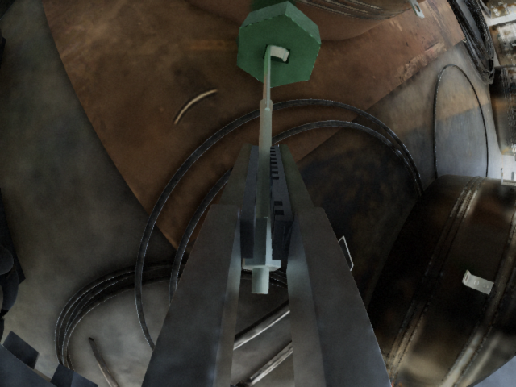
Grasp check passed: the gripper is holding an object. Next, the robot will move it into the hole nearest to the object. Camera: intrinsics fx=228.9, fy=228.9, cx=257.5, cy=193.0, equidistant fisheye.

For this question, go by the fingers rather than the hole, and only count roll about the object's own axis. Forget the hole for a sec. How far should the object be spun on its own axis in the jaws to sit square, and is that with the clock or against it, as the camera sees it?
11 degrees against the clock
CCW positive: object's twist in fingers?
-11°
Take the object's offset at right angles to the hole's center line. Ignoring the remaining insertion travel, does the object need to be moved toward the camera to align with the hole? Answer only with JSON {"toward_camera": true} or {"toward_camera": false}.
{"toward_camera": false}
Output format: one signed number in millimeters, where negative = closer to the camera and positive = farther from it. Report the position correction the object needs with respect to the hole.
3.5
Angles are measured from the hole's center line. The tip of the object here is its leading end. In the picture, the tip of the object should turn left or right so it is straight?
right
